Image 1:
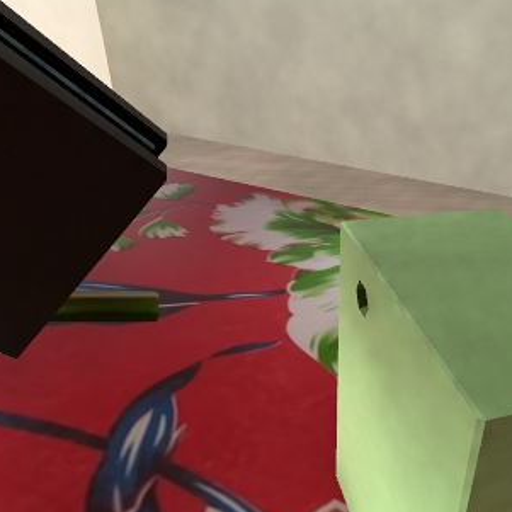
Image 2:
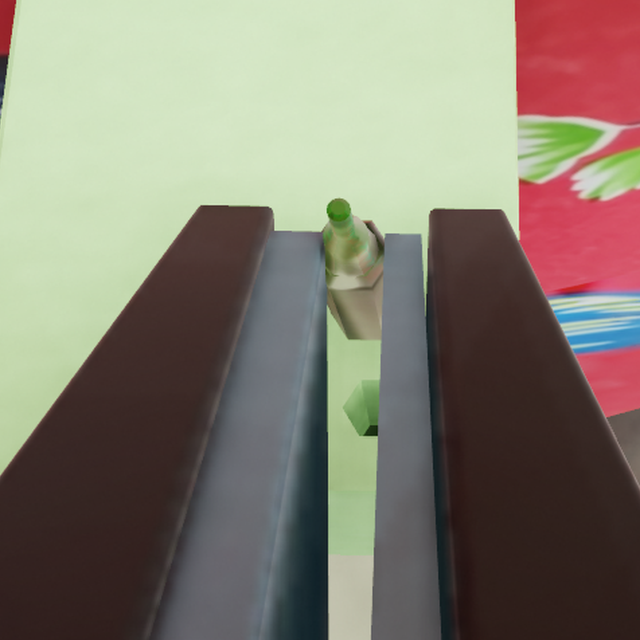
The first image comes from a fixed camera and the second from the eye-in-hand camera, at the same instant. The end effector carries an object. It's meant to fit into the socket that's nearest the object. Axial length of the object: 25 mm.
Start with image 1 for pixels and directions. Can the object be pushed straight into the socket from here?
No. Swing the object's tail end 8 deg down in the image and 4 deg farther from the camera, pivoting on its leading end. Shift the object 0.003 m down in the image and 0.001 m farther from the camera. Then guide it straight in.
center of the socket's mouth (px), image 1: (362, 299)
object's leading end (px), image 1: (158, 306)
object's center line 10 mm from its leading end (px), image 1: (78, 305)
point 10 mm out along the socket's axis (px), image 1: (301, 307)
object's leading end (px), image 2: (366, 314)
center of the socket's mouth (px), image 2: (377, 407)
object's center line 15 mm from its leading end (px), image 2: (351, 259)
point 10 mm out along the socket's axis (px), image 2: (371, 373)
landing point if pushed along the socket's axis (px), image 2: (386, 435)
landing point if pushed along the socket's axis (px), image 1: (361, 282)
